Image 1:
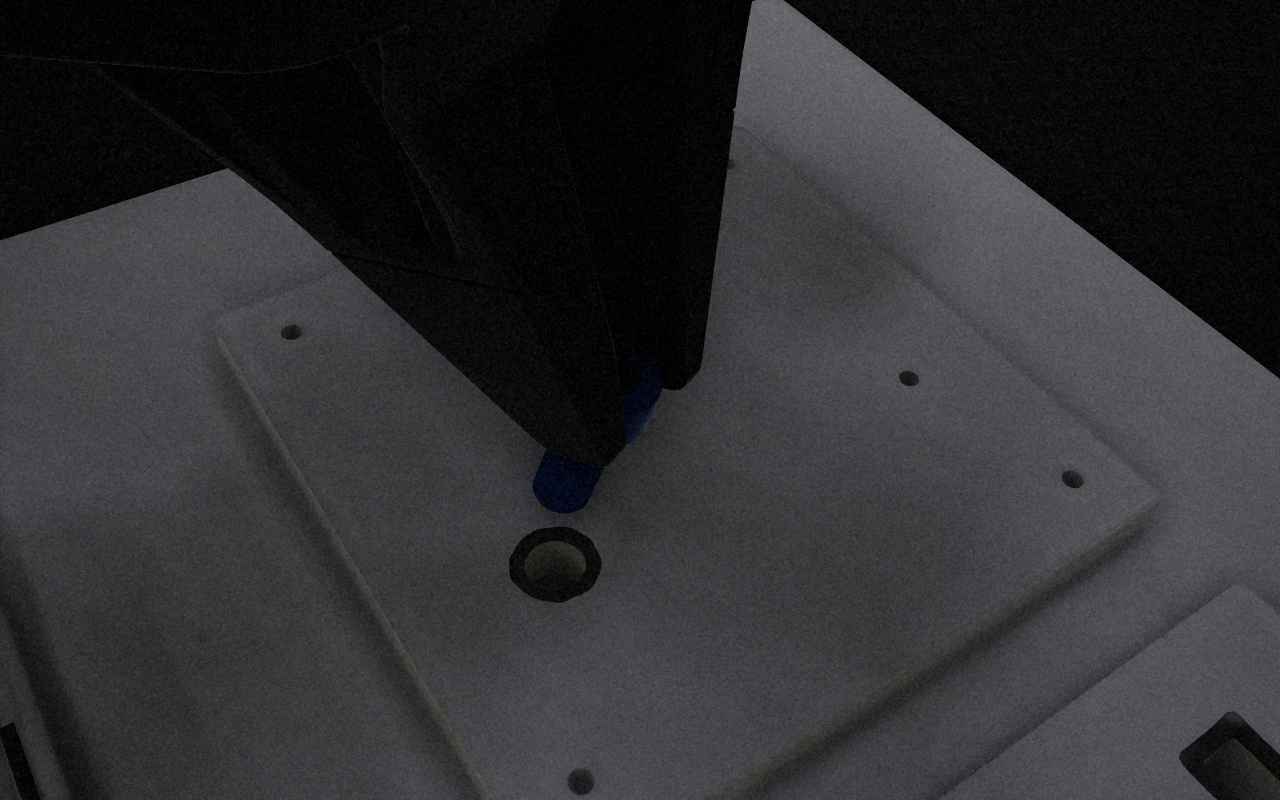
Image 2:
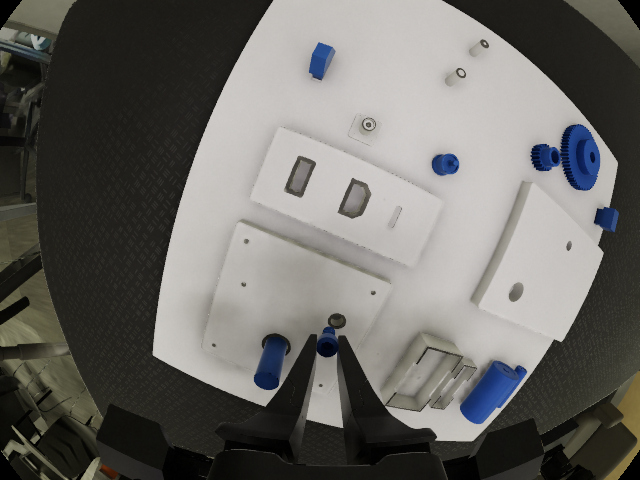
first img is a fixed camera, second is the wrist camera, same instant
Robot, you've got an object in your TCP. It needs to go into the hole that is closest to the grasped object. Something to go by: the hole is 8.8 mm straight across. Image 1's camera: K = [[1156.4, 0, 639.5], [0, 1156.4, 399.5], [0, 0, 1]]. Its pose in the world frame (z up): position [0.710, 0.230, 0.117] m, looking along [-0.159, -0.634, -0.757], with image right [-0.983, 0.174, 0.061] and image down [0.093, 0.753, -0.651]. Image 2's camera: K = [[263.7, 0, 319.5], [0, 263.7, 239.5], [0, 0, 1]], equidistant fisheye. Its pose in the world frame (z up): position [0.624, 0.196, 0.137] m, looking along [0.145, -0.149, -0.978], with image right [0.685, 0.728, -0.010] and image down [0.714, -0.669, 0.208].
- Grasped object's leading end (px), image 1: (561, 489)
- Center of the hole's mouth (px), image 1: (555, 563)
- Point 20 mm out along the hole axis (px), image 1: (556, 479)
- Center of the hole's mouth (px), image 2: (337, 321)
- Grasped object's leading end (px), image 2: (328, 331)
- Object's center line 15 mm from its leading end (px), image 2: (328, 339)
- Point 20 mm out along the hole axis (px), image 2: (338, 336)
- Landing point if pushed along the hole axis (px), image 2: (328, 325)
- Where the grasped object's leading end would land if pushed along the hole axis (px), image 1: (560, 525)
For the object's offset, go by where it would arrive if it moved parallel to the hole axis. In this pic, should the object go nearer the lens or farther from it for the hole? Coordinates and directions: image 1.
Nearer
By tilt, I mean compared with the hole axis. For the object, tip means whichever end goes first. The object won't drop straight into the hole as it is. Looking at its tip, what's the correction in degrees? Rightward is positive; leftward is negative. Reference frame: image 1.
+13°
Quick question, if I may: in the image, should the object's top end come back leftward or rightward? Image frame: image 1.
It should come back 13° leftward.
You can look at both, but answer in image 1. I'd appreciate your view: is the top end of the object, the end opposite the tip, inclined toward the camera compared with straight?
Yes
